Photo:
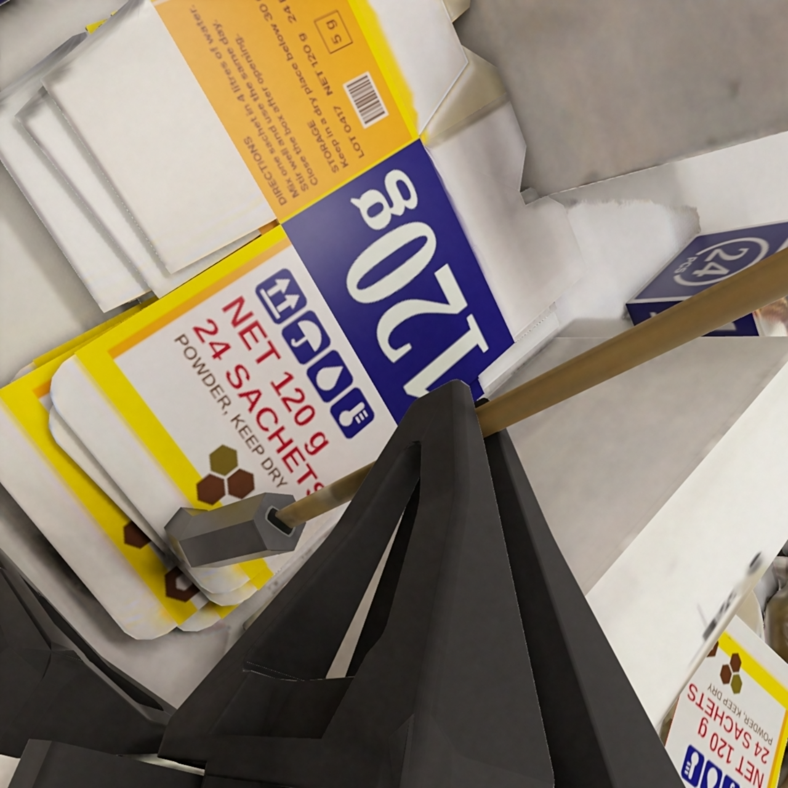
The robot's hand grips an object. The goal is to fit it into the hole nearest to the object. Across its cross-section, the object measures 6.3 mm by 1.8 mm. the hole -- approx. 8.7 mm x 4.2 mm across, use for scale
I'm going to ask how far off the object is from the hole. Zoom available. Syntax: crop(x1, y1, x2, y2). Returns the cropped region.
crop(250, 440, 380, 570)
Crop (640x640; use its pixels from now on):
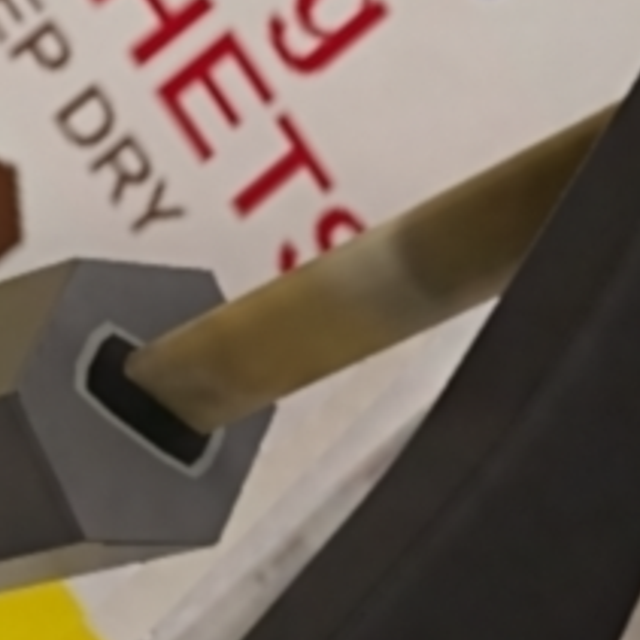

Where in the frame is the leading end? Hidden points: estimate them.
(170, 392)

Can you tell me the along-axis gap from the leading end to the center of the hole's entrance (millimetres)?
1.1 mm

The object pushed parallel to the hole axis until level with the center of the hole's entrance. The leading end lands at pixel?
(159, 395)

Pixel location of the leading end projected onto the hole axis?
(163, 396)

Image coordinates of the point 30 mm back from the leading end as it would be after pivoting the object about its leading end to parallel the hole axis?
(542, 290)

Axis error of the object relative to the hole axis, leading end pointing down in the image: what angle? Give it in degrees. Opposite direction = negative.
6.2

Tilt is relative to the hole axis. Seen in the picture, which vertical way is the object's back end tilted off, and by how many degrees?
Up, 6.2°

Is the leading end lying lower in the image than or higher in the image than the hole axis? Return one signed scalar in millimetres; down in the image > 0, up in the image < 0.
-0.1

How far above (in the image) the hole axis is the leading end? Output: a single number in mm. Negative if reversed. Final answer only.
0.1

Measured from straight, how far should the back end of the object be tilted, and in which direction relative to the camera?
3.8°, away from the camera

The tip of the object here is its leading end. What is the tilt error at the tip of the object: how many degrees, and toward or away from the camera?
3.8° away from the camera

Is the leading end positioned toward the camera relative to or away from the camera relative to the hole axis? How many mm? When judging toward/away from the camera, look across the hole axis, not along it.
away, 0.6 mm

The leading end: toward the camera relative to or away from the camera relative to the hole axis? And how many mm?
away, 0.6 mm
